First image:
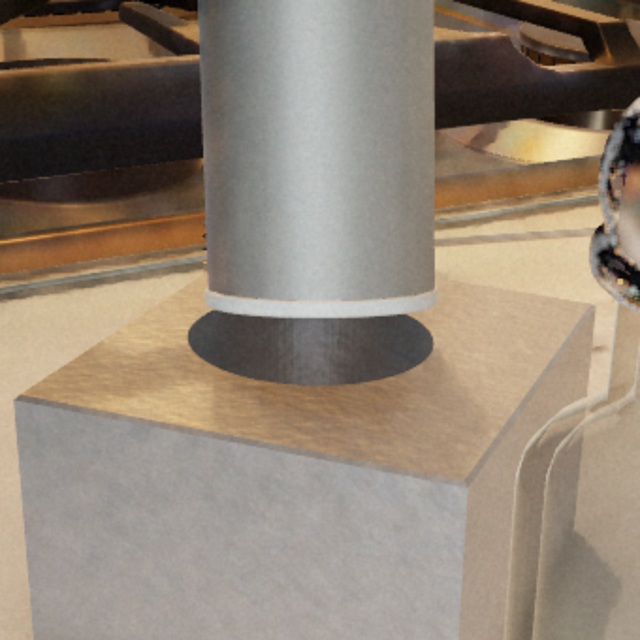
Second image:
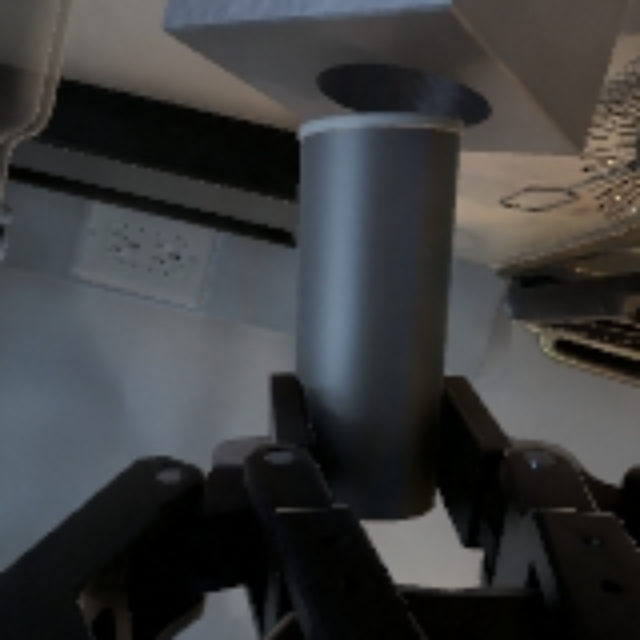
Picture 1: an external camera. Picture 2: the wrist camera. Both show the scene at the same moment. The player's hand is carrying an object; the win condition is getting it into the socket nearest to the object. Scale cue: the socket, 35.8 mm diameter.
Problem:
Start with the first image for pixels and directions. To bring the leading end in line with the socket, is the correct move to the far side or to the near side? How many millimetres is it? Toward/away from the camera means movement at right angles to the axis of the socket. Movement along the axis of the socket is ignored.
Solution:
far side, 2.6 mm

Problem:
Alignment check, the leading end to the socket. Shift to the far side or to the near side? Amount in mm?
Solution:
far side, 2.6 mm

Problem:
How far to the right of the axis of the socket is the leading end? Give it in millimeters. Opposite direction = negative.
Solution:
+1.5

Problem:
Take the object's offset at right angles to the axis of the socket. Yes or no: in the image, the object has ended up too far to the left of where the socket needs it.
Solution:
No

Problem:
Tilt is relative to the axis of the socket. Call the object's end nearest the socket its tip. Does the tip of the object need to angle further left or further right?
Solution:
Further left

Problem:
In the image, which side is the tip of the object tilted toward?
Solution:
Right

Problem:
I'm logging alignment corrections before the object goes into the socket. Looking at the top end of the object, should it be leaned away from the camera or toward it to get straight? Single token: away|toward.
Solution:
toward

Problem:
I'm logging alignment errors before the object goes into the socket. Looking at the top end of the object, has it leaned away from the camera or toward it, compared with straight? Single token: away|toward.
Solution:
away
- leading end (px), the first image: [323, 303]
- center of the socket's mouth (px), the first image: [312, 337]
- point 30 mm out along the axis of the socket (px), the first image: [314, 136]
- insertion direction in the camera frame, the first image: [-0.09, 0.90, 0.43]
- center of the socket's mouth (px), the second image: [401, 99]
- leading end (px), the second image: [379, 127]
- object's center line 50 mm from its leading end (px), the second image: [367, 368]
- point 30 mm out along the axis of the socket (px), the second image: [363, 245]
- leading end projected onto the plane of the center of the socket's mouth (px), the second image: [387, 95]
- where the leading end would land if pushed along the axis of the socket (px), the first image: [322, 344]

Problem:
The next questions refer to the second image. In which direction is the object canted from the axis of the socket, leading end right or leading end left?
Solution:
left

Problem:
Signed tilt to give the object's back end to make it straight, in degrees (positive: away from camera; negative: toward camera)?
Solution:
-6°

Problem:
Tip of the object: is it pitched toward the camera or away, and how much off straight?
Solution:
Toward, 6°
